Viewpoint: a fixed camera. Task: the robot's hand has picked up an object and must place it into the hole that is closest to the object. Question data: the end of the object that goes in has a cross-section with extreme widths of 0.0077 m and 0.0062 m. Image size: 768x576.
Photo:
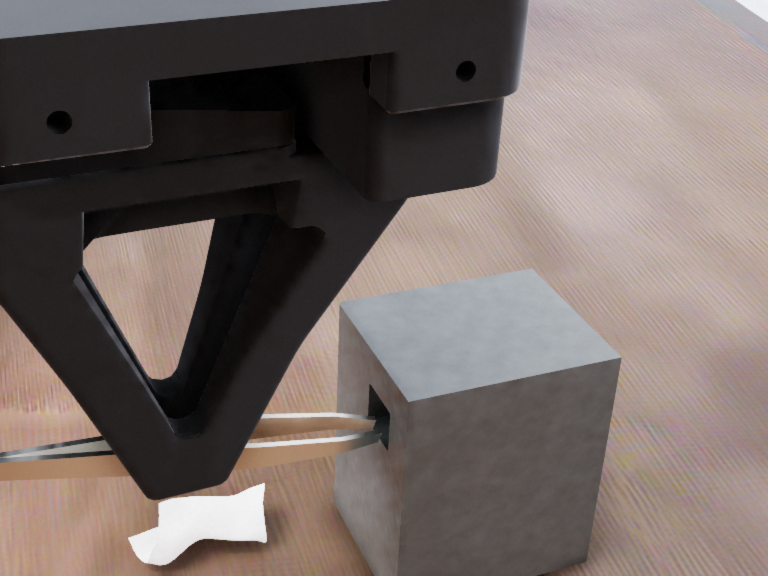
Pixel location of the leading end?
[376, 429]
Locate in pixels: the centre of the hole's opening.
[378, 417]
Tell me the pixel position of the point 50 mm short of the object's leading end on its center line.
[114, 455]
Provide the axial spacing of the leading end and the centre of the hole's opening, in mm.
1.4 mm
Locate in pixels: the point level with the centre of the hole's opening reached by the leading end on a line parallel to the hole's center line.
[382, 427]
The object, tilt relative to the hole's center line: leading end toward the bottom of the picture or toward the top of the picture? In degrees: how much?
Down, 6°
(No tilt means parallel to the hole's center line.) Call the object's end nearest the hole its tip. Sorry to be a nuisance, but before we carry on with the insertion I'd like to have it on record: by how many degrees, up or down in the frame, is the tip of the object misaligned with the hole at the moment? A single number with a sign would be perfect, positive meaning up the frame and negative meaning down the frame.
-6°
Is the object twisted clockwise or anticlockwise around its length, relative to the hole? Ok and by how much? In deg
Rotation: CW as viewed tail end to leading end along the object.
Clockwise, 14°
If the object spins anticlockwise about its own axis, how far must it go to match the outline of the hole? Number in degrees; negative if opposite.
14
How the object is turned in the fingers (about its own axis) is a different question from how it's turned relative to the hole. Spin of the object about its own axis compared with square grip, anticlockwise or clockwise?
Clockwise
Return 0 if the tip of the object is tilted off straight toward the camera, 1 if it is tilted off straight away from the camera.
1
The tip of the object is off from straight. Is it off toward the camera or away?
away
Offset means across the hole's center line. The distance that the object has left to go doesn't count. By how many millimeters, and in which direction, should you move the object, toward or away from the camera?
1.2 mm away from the camera
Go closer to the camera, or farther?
Farther.
